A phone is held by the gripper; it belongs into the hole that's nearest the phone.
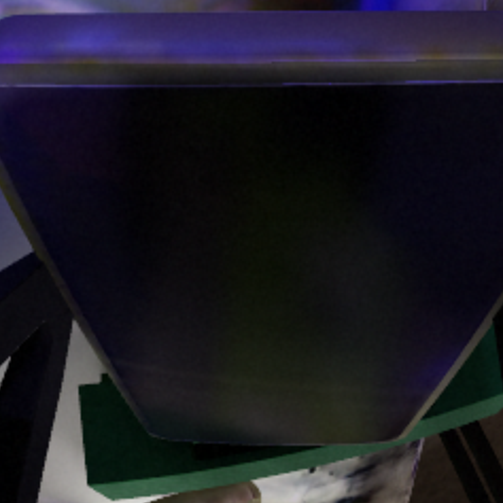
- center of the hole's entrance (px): [314, 422]
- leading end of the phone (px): [276, 432]
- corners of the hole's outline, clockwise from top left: [187, 432], [427, 377], [437, 404], [192, 461]
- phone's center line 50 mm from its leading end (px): [280, 384]
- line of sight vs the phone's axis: 14°
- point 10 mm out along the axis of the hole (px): [316, 414]

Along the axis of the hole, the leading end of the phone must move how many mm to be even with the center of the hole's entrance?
Can't tell exactly when looking along the axis: about 0 to 18 mm. A side view would settle it.
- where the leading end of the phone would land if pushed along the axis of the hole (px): [276, 432]

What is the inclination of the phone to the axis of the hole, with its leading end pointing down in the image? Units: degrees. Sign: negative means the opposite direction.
+1

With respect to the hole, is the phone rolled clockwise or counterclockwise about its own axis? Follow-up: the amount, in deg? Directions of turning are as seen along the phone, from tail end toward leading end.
clockwise, 14°

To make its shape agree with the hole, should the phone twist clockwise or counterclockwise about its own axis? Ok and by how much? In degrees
counterclockwise, 14°

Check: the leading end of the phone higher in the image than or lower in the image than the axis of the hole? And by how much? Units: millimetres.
lower, 2.8 mm

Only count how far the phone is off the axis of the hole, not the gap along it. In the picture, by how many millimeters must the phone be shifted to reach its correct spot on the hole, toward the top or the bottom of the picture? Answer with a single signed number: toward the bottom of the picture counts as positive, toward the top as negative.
-2.8 mm

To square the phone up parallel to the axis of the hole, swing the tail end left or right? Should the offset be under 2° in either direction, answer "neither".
neither

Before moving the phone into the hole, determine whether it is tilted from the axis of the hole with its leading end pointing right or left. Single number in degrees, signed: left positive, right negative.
+1
